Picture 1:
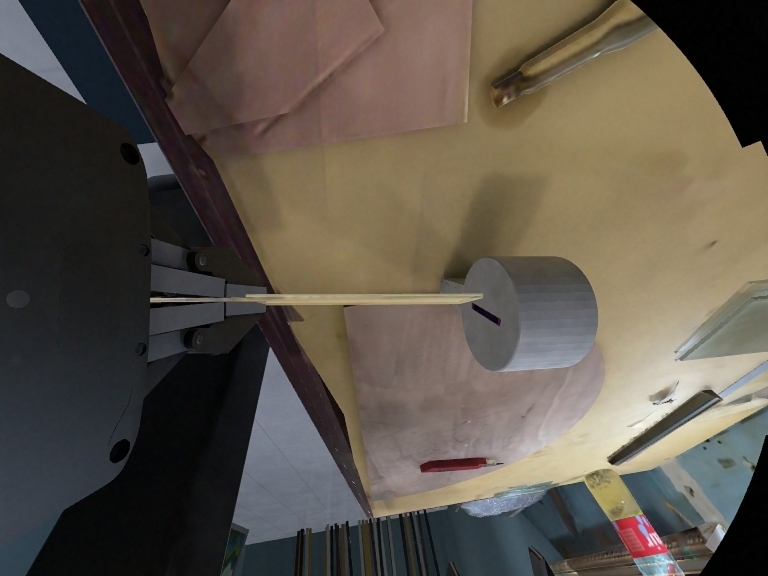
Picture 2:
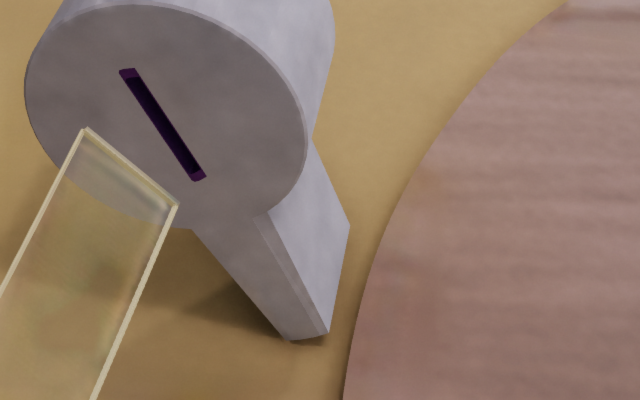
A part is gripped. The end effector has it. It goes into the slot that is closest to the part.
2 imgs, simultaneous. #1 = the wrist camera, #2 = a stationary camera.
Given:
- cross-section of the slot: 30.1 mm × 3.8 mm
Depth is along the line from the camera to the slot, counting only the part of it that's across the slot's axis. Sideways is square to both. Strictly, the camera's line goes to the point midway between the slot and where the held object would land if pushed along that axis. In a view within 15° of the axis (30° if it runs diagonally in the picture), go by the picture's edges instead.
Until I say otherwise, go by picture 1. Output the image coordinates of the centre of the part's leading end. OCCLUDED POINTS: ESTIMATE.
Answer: [472, 298]
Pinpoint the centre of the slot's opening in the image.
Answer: [484, 313]
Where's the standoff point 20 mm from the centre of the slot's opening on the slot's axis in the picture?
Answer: [453, 314]
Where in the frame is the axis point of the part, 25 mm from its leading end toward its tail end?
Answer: [432, 299]
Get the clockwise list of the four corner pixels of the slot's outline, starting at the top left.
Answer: [473, 303], [498, 318], [497, 324], [473, 309]
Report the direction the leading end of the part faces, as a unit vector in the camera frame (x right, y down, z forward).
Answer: [0.99, 0.00, 0.17]
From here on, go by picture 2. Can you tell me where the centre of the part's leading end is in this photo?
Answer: [132, 163]
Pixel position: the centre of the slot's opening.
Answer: [164, 126]
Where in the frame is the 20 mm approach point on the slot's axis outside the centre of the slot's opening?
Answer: [140, 183]
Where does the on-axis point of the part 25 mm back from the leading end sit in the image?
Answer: [96, 237]
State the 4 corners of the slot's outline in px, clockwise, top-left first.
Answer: [124, 79], [138, 75], [201, 171], [188, 174]
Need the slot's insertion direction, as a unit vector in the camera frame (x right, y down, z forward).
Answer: [0.16, -0.68, 0.72]
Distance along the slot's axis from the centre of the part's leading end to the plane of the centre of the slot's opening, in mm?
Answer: 7.2 mm
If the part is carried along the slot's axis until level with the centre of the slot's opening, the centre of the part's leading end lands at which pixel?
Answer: [141, 143]
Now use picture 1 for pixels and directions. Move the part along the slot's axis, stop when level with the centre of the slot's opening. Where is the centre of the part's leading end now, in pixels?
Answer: [483, 298]
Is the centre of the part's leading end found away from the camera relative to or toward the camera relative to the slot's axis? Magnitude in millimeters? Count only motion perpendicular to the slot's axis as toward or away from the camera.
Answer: 0.3 mm away
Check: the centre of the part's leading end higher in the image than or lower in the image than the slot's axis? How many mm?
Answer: 8.9 mm higher
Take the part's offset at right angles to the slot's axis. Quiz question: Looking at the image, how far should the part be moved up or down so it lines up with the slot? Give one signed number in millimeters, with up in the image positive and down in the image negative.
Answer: -8.9 mm
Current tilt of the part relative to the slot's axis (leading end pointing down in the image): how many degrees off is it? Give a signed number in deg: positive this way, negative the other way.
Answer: 1
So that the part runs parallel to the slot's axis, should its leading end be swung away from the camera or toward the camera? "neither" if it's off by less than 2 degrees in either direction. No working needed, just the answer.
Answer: neither
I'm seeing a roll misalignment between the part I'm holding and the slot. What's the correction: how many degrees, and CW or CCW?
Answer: 22° CW
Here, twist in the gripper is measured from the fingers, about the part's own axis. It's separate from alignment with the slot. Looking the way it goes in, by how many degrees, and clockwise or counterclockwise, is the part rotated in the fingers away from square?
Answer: It's rotated 8° counterclockwise away from square.
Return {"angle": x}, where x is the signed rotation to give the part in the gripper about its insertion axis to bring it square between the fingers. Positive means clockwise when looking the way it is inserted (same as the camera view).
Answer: {"angle": 8}
